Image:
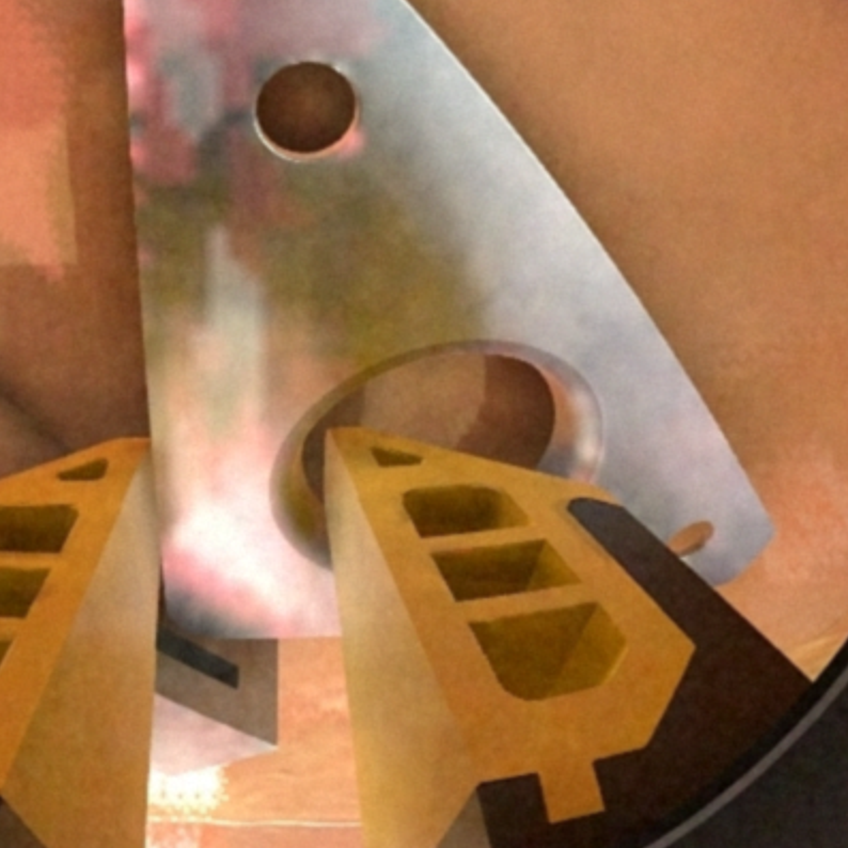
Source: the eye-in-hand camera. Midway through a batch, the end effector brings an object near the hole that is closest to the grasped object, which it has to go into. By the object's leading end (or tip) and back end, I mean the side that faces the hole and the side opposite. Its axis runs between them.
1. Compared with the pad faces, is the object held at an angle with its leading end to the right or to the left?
Left
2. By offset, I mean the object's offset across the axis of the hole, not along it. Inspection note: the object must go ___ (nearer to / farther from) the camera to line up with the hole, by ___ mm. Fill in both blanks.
Nearer to, 5.6 mm
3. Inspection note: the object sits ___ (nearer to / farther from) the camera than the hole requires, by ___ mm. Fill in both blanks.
Farther from, 5.6 mm
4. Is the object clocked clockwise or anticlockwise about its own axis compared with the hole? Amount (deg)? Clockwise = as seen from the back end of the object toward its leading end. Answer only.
0°
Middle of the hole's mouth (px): [158, 637]
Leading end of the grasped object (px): [185, 625]
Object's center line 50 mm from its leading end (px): [456, 466]
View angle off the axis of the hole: 48°
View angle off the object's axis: 51°
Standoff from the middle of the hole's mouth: 1.1 mm
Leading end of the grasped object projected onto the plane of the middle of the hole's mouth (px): [180, 627]
